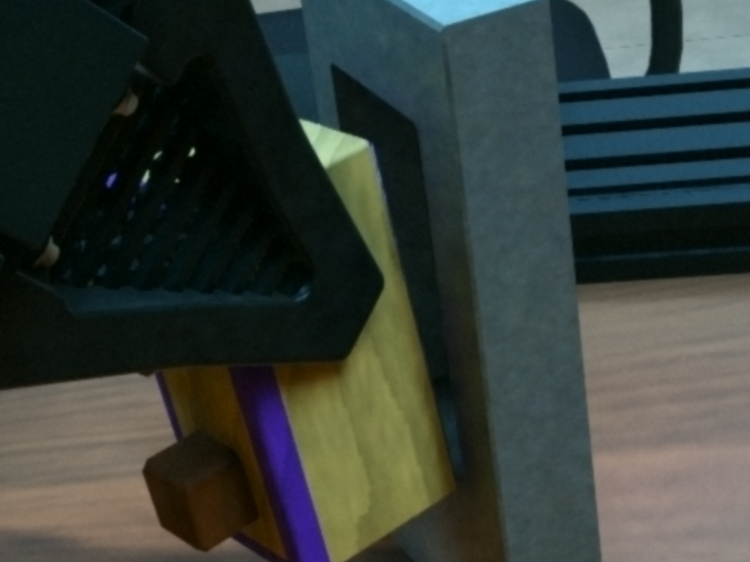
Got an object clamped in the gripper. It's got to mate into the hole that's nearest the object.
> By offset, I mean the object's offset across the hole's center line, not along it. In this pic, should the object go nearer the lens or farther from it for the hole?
Farther
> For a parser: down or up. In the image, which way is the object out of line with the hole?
down
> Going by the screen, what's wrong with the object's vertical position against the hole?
It's low
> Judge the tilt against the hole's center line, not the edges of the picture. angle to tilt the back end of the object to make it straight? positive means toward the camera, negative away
-10°
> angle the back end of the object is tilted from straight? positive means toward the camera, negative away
+10°
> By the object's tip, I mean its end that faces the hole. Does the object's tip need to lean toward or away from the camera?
It needs to lean toward the camera.
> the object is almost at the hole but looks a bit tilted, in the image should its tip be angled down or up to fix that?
its tip should be angled down.
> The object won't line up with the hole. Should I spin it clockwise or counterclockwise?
Spin it 3° clockwise.
